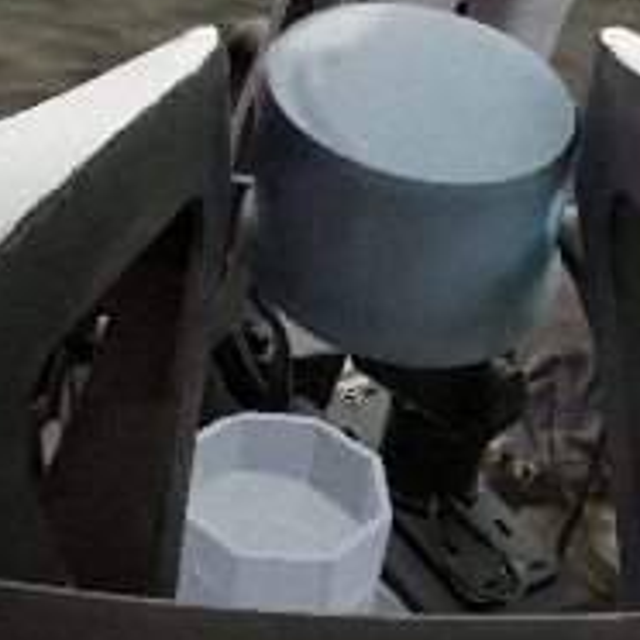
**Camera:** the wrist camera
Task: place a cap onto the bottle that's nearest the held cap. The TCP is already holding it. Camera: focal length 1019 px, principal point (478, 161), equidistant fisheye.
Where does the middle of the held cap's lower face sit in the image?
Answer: (400, 245)
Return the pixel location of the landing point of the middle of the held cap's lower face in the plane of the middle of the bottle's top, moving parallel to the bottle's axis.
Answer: (349, 493)
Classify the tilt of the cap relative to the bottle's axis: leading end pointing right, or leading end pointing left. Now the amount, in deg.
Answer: Right, 0.5°
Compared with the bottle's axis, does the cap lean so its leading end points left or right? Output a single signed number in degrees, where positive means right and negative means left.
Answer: 0.5
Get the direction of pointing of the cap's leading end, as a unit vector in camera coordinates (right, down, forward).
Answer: [-0.20, 0.77, 0.60]
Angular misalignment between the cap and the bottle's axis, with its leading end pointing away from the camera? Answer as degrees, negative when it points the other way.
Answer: 15.5
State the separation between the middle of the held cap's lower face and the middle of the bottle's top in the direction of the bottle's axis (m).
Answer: 0.0352 m
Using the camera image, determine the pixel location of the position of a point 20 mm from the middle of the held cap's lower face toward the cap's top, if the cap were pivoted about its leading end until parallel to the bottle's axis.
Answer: (438, 66)
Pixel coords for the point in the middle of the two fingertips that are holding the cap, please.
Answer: (408, 78)
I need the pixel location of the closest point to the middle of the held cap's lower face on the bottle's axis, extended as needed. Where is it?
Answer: (323, 229)
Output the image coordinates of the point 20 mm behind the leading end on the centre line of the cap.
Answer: (434, 90)
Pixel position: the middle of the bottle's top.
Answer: (283, 480)
